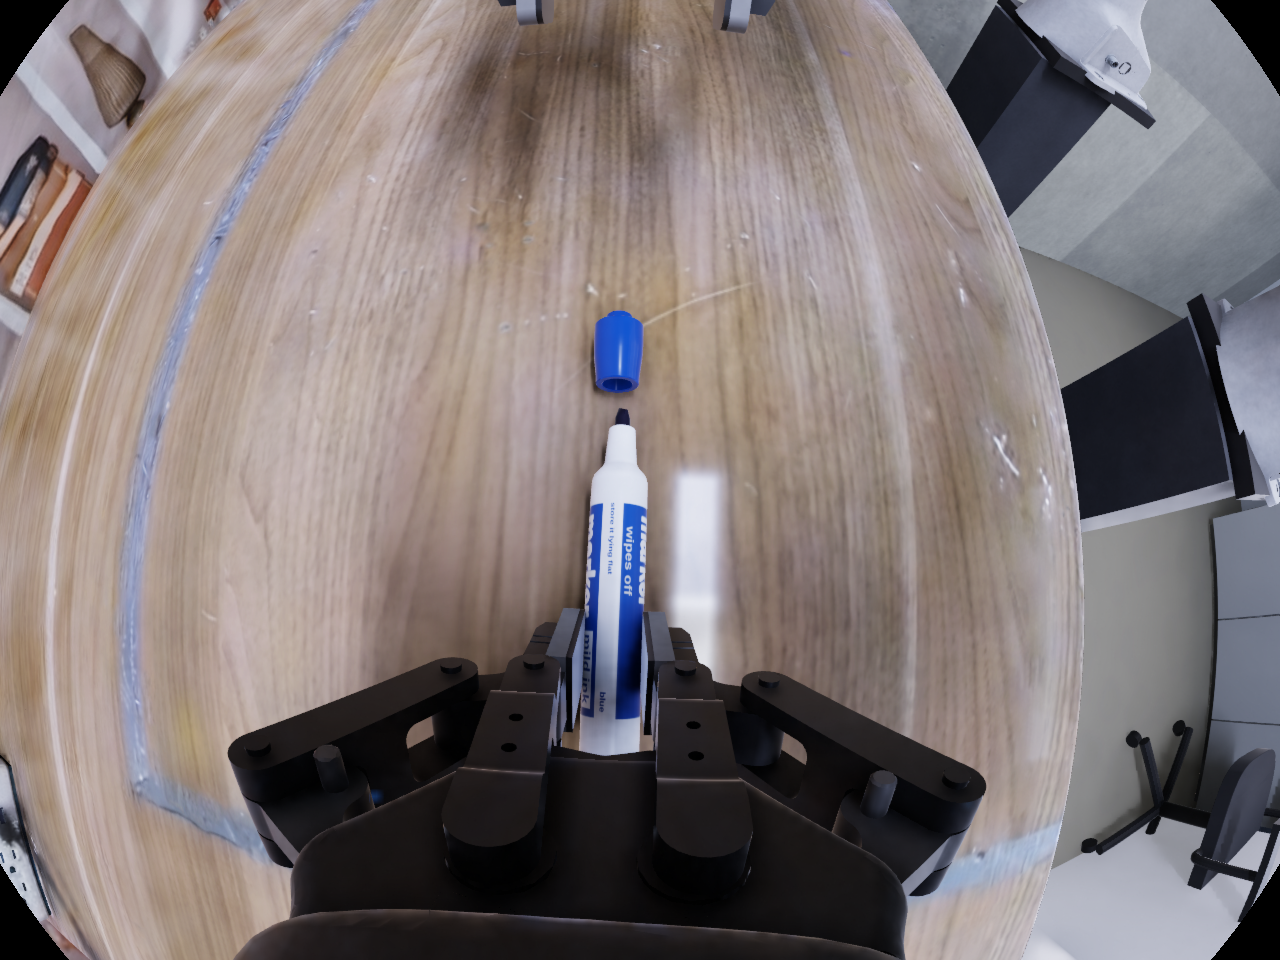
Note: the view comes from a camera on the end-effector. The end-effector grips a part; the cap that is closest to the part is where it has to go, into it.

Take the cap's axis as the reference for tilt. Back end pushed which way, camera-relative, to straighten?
Away from the camera.

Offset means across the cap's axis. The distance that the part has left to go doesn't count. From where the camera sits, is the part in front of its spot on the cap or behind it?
in front

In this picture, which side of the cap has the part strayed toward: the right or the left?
It has strayed toward the right.
